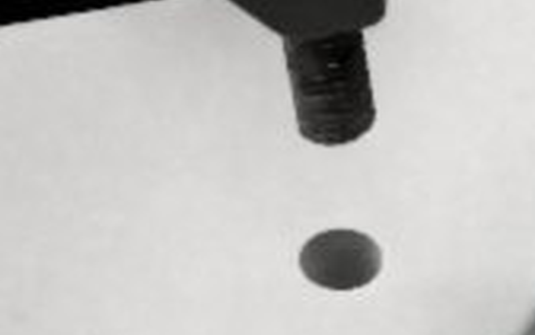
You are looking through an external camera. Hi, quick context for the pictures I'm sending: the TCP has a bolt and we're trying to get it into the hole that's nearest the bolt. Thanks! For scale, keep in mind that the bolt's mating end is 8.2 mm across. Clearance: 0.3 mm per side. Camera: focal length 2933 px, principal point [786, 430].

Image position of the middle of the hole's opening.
[341, 258]
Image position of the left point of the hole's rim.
[299, 259]
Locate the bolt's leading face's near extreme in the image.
[337, 148]
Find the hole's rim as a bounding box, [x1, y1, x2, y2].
[300, 229, 382, 289]
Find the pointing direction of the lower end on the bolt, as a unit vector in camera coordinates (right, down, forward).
[0.02, 0.69, 0.72]
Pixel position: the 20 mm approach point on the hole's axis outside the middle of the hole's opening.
[337, 128]
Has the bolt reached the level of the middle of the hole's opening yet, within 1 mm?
no
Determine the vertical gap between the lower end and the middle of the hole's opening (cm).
2.10
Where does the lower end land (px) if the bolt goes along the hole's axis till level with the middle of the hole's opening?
[341, 259]
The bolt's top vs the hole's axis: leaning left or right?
left
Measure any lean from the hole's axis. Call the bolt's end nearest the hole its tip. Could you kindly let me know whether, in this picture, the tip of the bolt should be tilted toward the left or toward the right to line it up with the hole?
The tip should be tilted toward the left.
